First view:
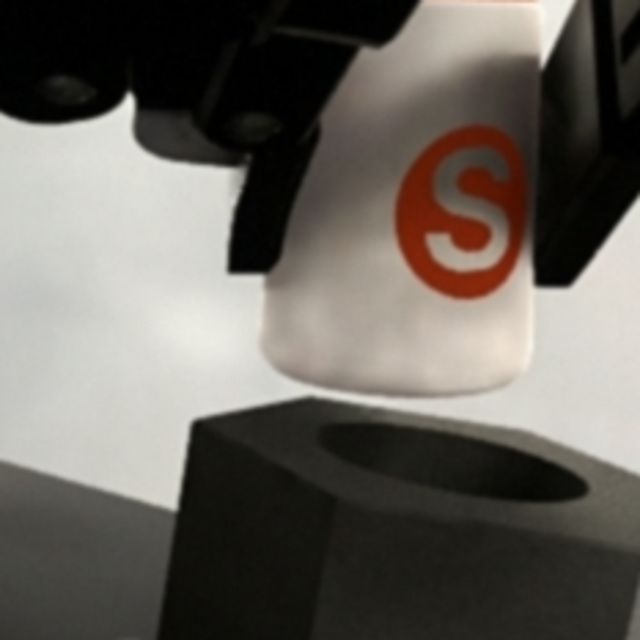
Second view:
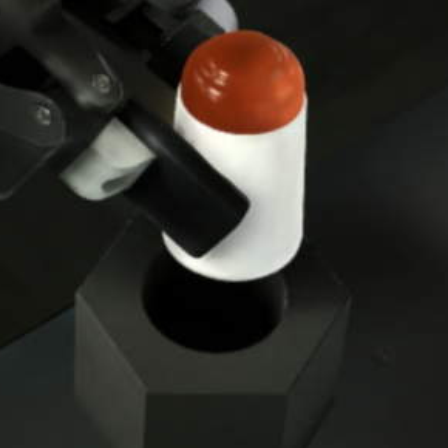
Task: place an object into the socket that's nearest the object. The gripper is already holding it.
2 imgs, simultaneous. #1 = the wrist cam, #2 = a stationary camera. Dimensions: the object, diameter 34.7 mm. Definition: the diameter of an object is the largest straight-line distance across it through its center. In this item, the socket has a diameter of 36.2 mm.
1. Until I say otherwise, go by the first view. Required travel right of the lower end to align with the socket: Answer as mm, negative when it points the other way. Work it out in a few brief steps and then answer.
Lower end at (390, 369), socket at (447, 458)
Gap along the axis ≈ 10.7 mm
Pushed straight in, it lands at (375, 449)
Its miss has a component of 73.0 px left
Scale that way ≈ 7.75 px/mm
Offset = 73.0 / 7.75 = 9.4 mm
Answer: 9.4
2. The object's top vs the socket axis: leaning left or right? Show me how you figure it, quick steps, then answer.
Lower end at (390, 369)
30 mm back along its center line: (405, 136)
If it were straight, that would be at (434, 138)
The difference has a component of 28.0 px left
At about 8.12 px/mm, that's 28.0 / 8.12 = 3.4 mm
Its top leans asin(3.4 / 30) = 7° that way, so its lower end points right
Answer: Left
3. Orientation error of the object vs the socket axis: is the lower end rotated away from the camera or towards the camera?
Away
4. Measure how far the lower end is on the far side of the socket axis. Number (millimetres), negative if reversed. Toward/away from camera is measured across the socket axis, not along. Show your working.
The first view: lower end at (390, 369), socket at (447, 458)
The second view: lower end at (231, 238), socket at (214, 293)
Let g be the gap along the axis, d the offset away from the first view's camera, and s the offset to the right in the first view
s ≈ -9.4 mm
In the first view it looks 9.9 mm out along the axis: 0.98 g + 0.21 d + 0.01 s = 9.9
In the second view it looks 3.0 mm across the axis (right is positive): 0.83 d - 0.56 s = 3.0
Solving: g = 10.8 mm, d = -2.7 mm
Answer: -2.7
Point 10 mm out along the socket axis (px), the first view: (462, 385)
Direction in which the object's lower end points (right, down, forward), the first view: [-0.01, 0.97, 0.25]
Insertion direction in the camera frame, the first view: [-0.15, 0.97, 0.19]
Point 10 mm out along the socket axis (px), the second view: (216, 268)
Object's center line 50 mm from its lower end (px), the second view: (243, 81)
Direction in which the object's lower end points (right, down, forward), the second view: [-0.06, 0.73, 0.68]
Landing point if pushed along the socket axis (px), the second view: (228, 264)
